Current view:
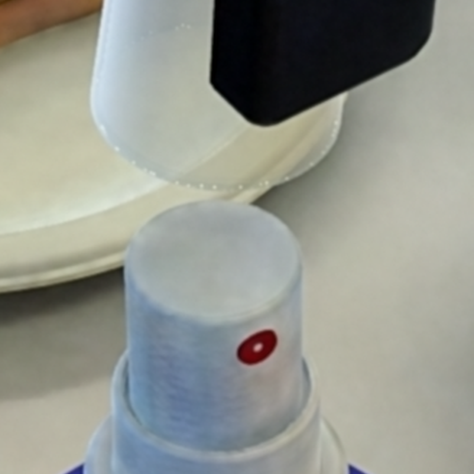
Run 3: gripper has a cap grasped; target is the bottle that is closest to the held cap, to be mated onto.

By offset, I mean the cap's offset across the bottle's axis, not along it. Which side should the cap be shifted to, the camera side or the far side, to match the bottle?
The camera side, 12 mm.

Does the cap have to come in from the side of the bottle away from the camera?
Yes

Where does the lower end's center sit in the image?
(215, 106)

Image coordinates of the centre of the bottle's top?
(213, 257)

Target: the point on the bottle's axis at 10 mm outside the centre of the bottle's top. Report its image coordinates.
(213, 181)

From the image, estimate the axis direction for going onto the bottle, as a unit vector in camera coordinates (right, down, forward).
[0.02, 0.74, 0.67]

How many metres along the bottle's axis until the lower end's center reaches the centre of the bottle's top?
0.009 m

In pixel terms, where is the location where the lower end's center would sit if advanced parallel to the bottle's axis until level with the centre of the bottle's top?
(215, 170)

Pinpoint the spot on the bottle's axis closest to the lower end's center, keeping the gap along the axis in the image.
(213, 192)
